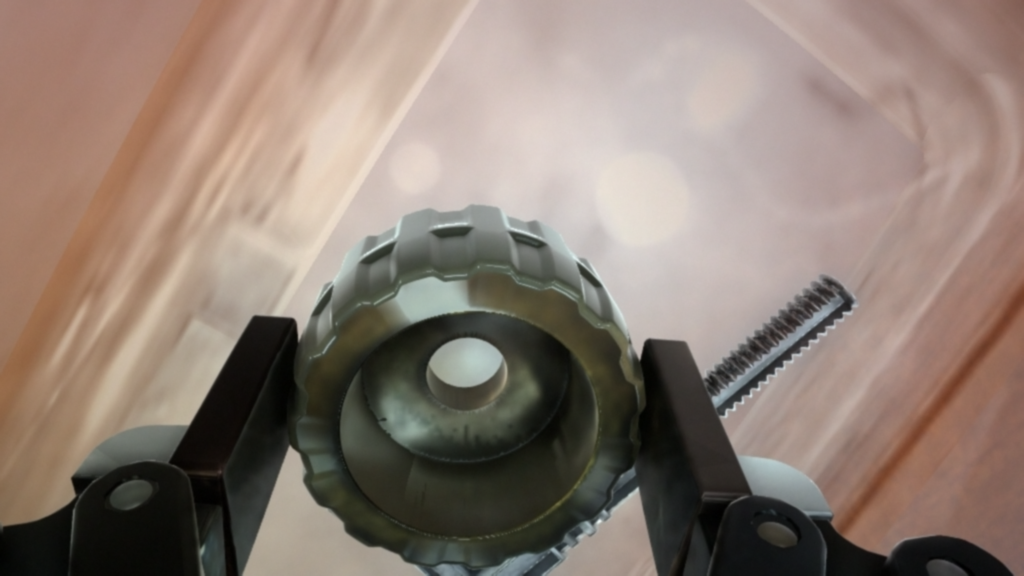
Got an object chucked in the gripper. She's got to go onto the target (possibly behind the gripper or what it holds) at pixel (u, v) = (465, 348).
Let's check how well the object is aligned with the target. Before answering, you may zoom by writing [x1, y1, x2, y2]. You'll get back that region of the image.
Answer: [260, 106, 730, 576]
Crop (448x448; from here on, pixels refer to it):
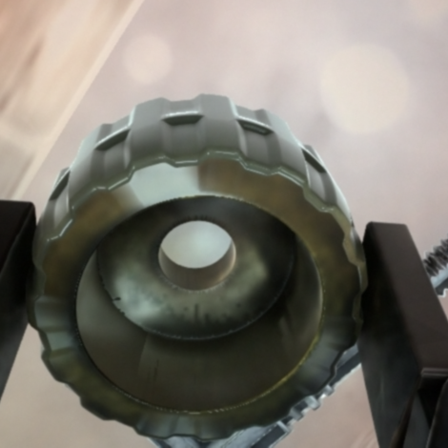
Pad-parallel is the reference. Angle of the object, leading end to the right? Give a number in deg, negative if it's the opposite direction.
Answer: -4
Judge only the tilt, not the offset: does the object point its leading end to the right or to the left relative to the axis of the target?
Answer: left
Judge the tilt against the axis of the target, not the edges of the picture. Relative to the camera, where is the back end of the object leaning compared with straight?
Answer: Away from the camera
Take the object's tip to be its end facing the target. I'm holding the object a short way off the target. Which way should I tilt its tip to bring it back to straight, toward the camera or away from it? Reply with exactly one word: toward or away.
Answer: away
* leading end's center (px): (195, 234)
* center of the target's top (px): (196, 231)
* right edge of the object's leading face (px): (338, 229)
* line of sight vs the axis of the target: 21°
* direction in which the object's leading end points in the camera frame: [-0.10, -0.35, 0.93]
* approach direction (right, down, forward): [-0.07, -0.28, 0.96]
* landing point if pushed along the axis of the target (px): (195, 228)
